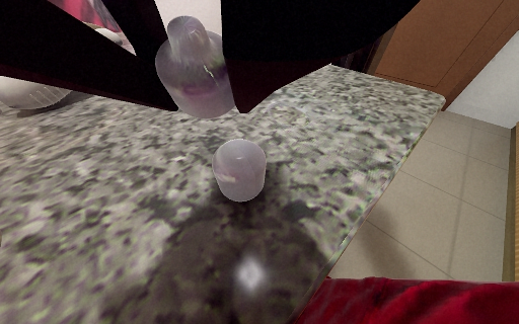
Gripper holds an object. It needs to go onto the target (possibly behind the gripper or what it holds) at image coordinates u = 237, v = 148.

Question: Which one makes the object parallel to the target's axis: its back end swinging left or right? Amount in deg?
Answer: Right, 3.9°
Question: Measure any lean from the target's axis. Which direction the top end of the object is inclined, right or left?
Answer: It is inclined to the left.
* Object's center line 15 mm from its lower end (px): [193, 50]
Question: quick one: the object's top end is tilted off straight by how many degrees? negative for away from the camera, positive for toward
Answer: +27.1°
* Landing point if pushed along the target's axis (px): [222, 155]
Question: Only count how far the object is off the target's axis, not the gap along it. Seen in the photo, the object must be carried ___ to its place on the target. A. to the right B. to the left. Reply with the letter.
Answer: A
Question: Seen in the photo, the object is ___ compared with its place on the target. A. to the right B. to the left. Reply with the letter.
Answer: B
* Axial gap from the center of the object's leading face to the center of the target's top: 31.1 mm
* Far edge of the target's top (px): [235, 137]
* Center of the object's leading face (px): [208, 91]
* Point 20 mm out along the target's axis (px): [233, 112]
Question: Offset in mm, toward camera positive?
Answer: 3.7 mm
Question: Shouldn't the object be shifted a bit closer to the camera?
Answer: No
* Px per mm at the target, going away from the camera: 1.3
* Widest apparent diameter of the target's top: 34 px
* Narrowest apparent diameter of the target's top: 22 px
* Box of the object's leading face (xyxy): [174, 65, 241, 120]
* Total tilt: 27.4°
